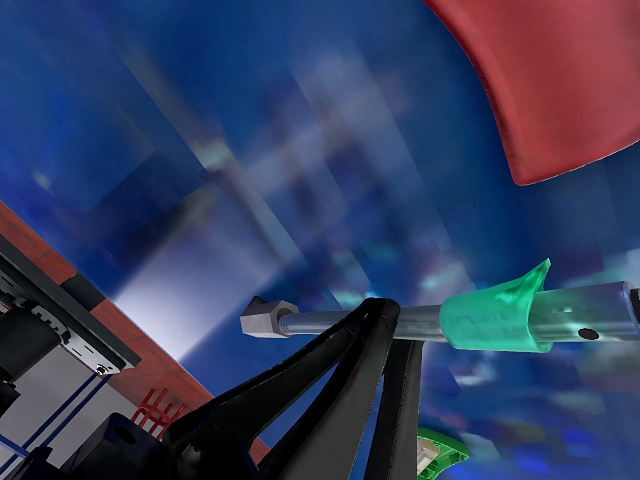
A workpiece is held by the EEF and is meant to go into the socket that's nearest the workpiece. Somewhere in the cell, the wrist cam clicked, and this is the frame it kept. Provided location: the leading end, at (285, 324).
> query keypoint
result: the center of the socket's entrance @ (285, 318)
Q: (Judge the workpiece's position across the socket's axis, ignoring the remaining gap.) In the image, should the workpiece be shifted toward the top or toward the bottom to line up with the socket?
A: Toward the top
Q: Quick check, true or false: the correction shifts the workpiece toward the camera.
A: False
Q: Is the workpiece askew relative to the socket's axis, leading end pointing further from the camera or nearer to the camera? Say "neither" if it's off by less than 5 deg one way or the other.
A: neither
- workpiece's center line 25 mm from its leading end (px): (311, 323)
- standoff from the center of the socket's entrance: 8.0 mm
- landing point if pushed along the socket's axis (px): (278, 325)
